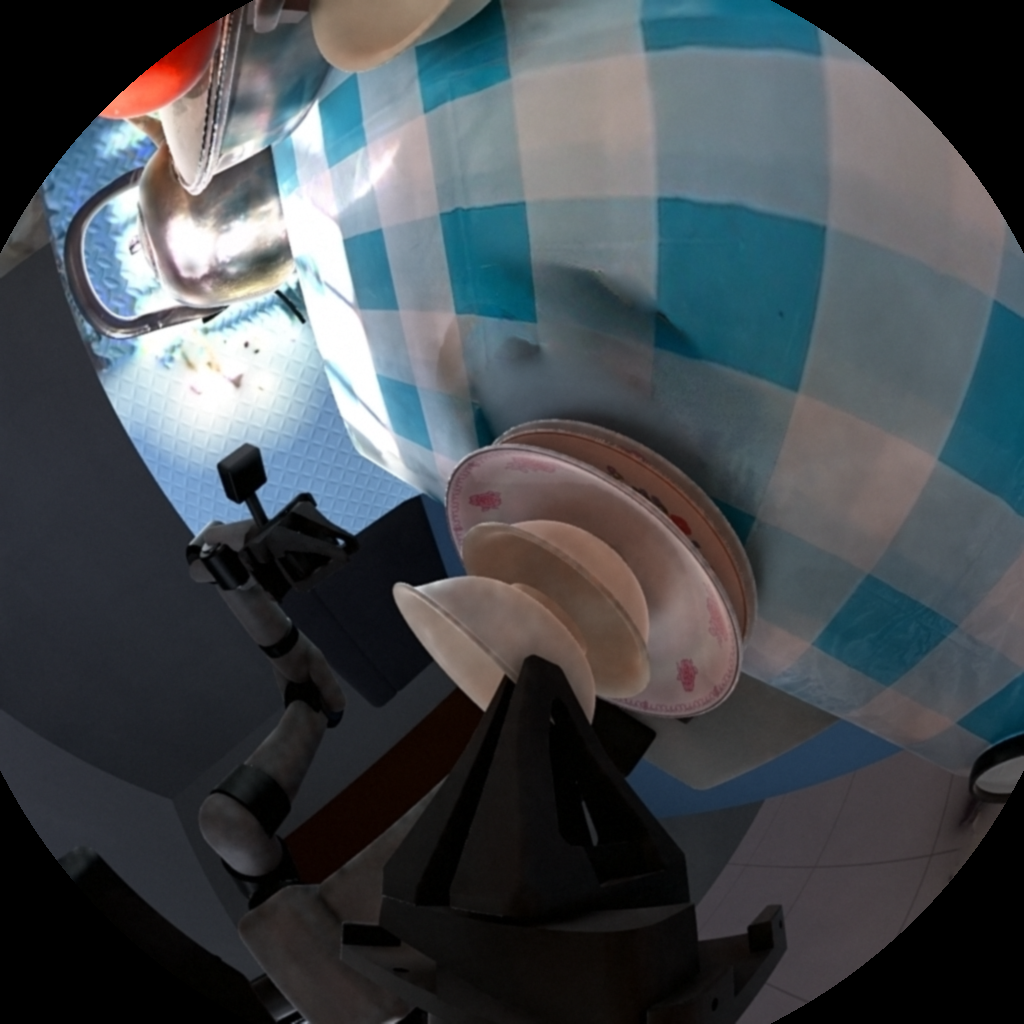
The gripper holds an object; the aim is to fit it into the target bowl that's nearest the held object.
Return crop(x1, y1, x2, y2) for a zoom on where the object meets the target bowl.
crop(420, 380, 770, 730)
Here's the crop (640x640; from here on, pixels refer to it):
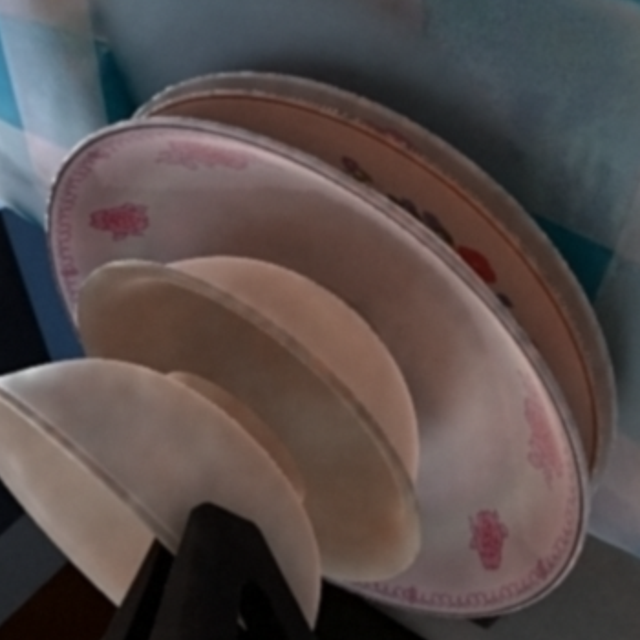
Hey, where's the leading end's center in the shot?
(229, 443)
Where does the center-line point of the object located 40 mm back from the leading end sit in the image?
(120, 552)
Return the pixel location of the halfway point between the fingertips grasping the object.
(210, 520)
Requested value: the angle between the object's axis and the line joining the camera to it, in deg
68°
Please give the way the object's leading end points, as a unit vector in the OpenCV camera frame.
[0.68, -0.55, 0.49]
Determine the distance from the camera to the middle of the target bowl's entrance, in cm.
19.3 cm
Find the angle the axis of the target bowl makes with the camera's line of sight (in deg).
67°
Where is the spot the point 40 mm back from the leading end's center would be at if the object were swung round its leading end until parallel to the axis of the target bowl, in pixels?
(122, 554)
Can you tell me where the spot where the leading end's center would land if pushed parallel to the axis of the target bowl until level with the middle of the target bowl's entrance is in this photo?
(236, 435)
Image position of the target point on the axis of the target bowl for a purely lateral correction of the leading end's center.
(224, 447)
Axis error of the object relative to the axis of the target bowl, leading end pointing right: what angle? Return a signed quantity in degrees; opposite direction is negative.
1
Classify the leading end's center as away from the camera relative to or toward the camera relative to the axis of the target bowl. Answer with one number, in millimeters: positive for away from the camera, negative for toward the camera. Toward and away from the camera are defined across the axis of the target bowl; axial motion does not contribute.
-4.5
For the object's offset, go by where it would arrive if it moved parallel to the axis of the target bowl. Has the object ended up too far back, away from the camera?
No
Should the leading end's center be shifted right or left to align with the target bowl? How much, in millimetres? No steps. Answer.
left, 0.2 mm
